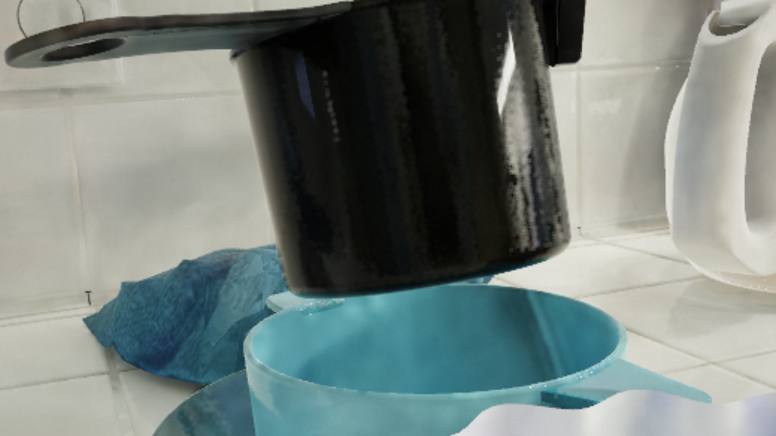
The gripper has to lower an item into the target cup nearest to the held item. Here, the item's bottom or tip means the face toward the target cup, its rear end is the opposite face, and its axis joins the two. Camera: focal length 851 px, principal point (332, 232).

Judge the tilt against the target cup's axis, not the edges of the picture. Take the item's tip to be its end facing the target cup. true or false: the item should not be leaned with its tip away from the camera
false

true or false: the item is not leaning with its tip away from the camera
true

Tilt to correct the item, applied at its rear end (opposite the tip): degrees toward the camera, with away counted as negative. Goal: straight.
7°

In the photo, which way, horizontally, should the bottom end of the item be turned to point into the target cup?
Left

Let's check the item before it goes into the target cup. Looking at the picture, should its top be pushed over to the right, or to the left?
Right

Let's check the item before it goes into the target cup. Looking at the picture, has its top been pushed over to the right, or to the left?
Left
